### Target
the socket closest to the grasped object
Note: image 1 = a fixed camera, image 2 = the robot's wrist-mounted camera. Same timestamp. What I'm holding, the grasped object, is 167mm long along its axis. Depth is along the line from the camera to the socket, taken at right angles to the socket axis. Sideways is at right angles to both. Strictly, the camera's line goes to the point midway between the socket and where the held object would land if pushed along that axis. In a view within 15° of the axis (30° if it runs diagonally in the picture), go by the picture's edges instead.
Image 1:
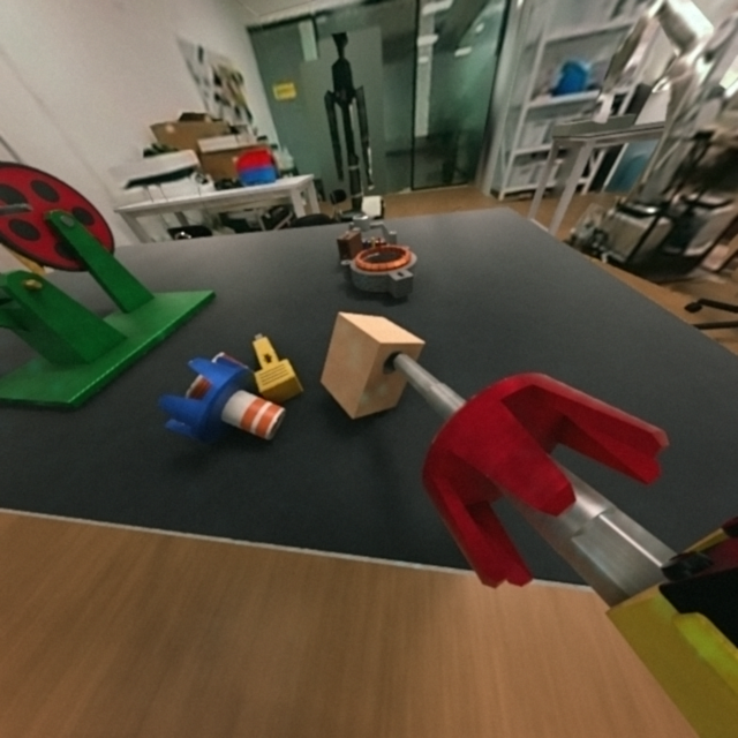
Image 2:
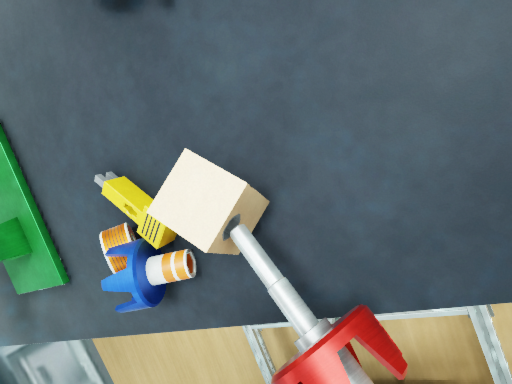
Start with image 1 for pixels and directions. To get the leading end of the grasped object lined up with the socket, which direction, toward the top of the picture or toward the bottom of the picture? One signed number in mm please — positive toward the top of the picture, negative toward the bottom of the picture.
-3.6
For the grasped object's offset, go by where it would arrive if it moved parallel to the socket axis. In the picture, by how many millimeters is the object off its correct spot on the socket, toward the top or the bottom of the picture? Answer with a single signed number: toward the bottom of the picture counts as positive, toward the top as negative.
-3.6 mm
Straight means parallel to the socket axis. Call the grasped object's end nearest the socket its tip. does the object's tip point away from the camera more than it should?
yes
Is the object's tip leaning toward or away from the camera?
It's leaning away from the camera.
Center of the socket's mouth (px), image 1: (392, 362)
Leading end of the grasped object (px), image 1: (400, 361)
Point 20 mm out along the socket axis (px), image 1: (415, 379)
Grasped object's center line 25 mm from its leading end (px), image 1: (421, 380)
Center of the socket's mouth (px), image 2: (231, 227)
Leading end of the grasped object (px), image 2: (236, 229)
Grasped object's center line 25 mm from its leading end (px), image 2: (262, 264)
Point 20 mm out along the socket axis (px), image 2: (259, 245)
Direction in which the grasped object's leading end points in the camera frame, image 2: [-0.58, -0.71, 0.40]
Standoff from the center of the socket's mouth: 4.4 mm
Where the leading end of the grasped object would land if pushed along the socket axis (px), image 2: (230, 225)
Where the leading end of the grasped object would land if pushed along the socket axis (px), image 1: (395, 357)
